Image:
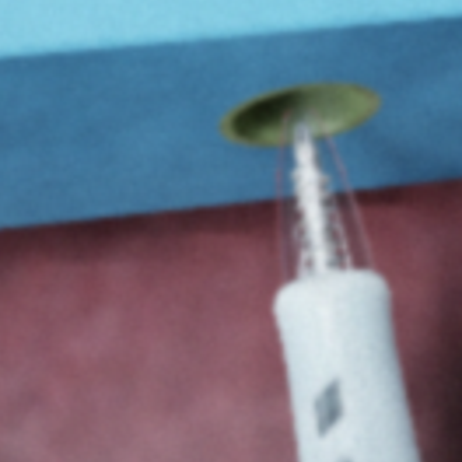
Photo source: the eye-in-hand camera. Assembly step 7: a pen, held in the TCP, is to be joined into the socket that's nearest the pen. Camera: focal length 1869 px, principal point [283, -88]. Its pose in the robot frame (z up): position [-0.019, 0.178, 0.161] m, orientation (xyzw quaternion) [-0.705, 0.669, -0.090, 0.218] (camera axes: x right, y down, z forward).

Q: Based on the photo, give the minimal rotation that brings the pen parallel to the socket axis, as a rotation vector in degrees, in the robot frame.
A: [-1, 2, 1]
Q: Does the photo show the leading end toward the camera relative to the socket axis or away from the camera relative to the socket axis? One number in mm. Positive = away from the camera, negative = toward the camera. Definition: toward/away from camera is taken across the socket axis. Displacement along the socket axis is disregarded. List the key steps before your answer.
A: Leading end at [299, 110], socket at [299, 115]
Gap along the axis ≈ 1.2 mm
Pushed straight in, it lands at [297, 99]
Its miss has a component of 16.6 px toward the camera
Scale that way ≈ 3.65 px/mm
Offset = 16.6 / 3.65 = 4.5 mm
Final answer: -4.5
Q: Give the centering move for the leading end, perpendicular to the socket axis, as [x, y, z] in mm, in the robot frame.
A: [-0.1, 0.5, -4.5]
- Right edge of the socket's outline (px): [368, 103]
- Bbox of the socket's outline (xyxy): [230, 87, 368, 142]
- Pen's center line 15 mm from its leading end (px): [325, 261]
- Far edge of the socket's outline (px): [304, 139]
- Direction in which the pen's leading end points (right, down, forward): [-0.16, -0.89, 0.42]
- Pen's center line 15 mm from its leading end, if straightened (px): [326, 259]
